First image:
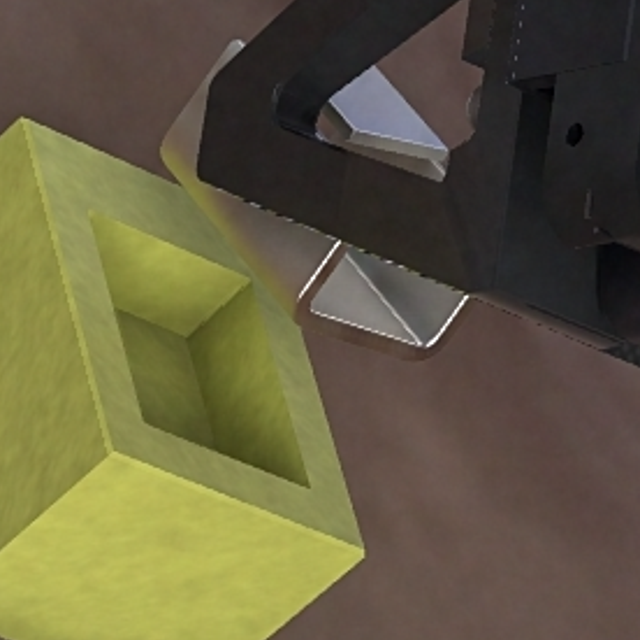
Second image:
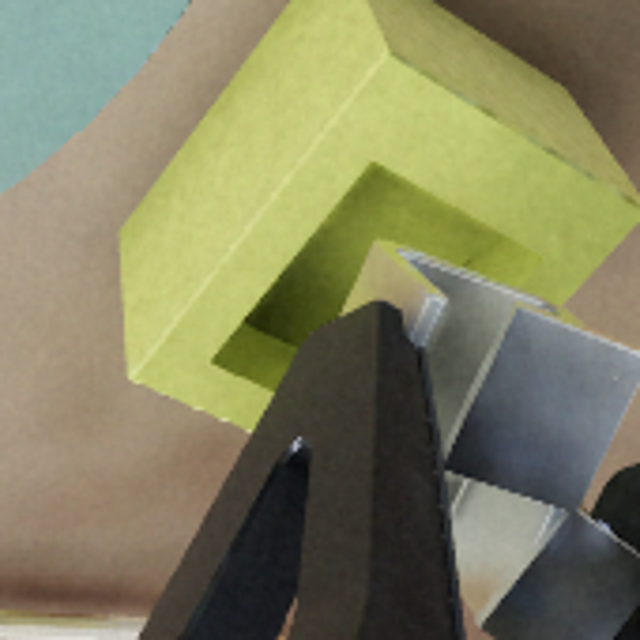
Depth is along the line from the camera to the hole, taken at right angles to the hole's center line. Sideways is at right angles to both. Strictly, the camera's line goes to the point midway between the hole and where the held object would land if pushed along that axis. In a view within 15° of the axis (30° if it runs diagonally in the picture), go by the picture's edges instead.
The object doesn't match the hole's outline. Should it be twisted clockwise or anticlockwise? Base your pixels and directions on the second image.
clockwise
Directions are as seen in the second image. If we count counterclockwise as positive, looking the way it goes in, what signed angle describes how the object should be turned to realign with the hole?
-8°
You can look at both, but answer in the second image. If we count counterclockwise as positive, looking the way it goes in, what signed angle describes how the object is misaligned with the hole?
8°
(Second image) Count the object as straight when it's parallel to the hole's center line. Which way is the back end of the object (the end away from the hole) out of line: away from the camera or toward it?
Toward it
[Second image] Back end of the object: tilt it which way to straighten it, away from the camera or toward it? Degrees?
Away from the camera, 11°
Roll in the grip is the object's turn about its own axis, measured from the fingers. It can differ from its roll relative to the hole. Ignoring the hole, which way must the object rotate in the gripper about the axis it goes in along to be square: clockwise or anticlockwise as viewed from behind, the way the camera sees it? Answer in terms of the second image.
clockwise
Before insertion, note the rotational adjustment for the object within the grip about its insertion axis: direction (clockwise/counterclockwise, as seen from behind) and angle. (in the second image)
Clockwise, 7°
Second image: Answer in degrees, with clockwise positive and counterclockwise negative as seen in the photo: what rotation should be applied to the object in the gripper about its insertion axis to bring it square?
+7°
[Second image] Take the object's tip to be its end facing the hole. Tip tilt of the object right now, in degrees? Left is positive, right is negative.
+12°
